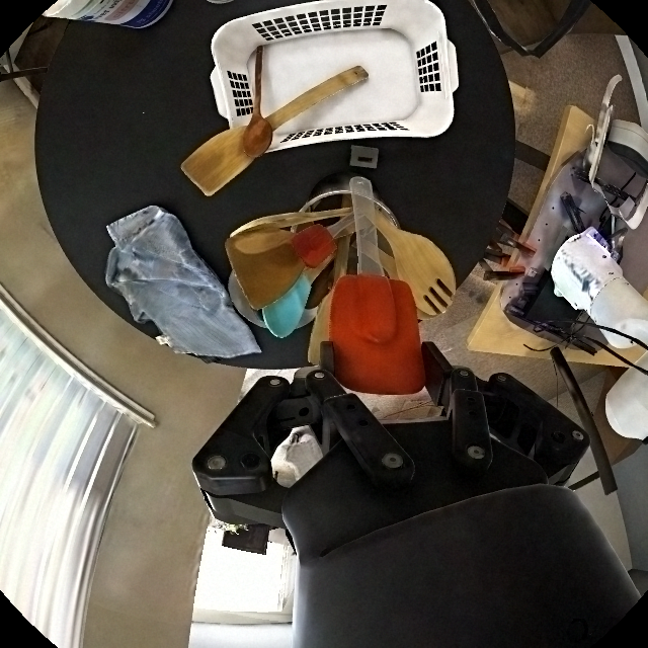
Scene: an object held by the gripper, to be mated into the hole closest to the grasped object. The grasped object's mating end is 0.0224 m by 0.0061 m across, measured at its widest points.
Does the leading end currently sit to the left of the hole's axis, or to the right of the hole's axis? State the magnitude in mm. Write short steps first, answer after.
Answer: Leading end at (359, 178), hole at (365, 159)
Gap along the axis ≈ 132.8 mm
Pushed straight in, it lands at (354, 160)
Its miss has a component of 10.5 px to the left
Scale that way ≈ 0.65 px/mm
Offset = 10.5 / 0.65 = 16.2 mm
Final answer: Left, 16.2 mm
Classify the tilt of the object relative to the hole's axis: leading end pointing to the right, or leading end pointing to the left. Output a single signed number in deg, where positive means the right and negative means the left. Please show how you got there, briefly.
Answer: Leading end at (359, 178)
50 mm back along its center line: (362, 198)
If it were straight, that would be at (362, 189)
The difference has a component of 1.0 px to the right
At about 1.01 px/mm, that's 1.0 / 1.01 = 1.0 mm
Its back end leans asin(1.0 / 50) = 1° that way, so its leading end points to the left
Final answer: -1
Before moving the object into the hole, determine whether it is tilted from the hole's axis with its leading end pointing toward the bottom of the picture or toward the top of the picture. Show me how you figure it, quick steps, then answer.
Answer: Leading end at (359, 178)
50 mm back along its center line: (362, 198)
If it were straight, that would be at (362, 189)
The difference has a component of 9.7 px toward the bottom of the picture
At about 0.94 px/mm, that's 9.7 / 0.94 = 10.3 mm
Its back end leans asin(10.3 / 50) = 12° that way, so its leading end points toward the top of the picture
Final answer: Up
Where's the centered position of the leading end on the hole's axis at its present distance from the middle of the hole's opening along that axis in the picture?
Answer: (373, 177)
